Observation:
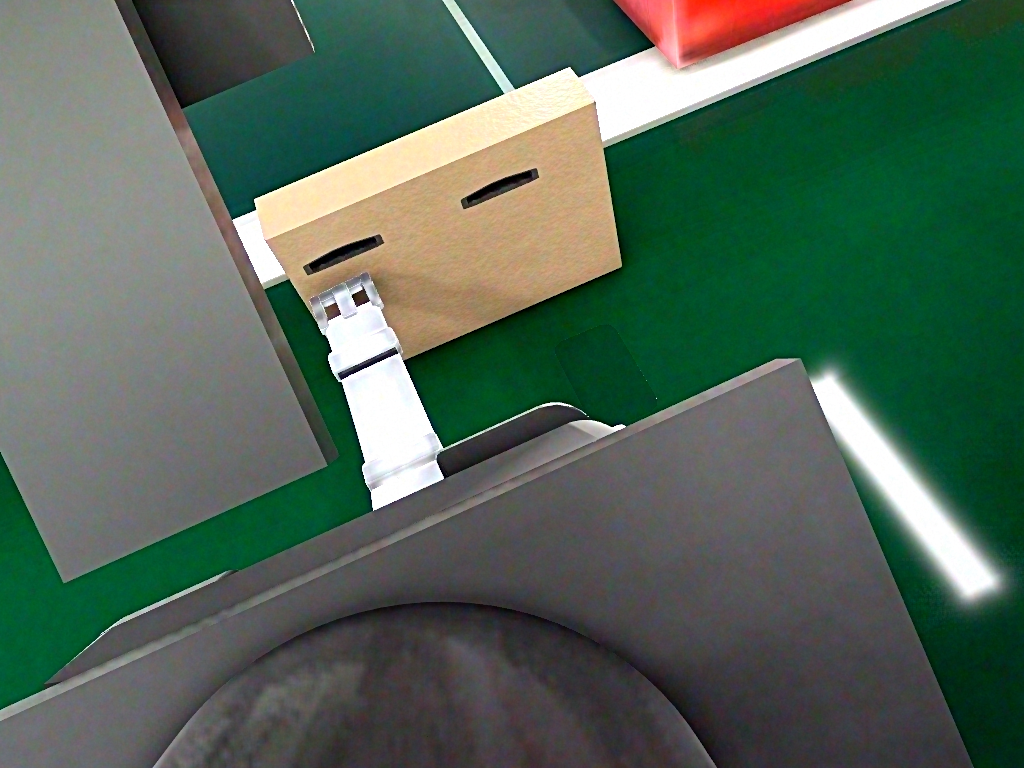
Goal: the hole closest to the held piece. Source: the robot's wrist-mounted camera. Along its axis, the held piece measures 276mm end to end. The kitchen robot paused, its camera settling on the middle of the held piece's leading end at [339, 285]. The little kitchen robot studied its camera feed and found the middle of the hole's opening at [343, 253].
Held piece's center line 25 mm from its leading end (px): [355, 332]
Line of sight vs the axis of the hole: 39.6 degrees
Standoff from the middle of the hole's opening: 3.5 mm
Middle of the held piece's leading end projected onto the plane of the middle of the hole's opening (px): [337, 278]
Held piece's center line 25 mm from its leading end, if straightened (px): [356, 339]
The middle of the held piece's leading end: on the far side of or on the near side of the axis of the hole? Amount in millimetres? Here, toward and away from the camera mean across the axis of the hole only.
9.1 mm to the far side
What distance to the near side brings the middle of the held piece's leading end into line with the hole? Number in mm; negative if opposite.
9.1
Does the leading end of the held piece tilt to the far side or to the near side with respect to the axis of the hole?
Far side
